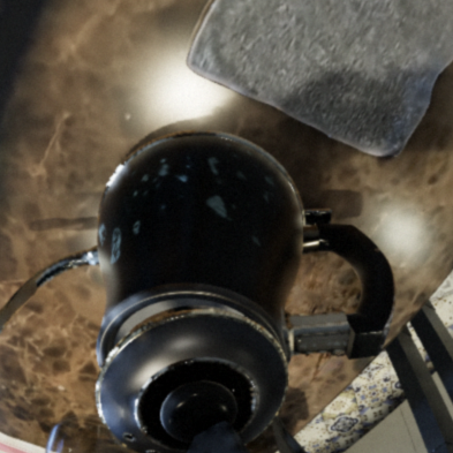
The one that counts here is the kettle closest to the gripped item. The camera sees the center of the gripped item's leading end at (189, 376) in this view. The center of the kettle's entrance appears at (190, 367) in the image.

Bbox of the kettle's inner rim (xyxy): [102, 296, 278, 419]
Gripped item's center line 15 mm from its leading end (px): (195, 398)
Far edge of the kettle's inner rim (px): (186, 419)
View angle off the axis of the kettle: 46 degrees
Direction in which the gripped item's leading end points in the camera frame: [-0.18, -0.38, 0.91]
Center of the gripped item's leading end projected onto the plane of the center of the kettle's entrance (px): (191, 353)
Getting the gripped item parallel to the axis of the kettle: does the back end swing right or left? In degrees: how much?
11 degrees left
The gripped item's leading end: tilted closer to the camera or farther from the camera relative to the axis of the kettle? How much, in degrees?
12 degrees farther
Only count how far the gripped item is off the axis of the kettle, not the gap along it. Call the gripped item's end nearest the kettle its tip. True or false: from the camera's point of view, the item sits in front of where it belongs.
True
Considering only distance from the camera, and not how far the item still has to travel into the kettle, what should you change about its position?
Move it farther from the camera
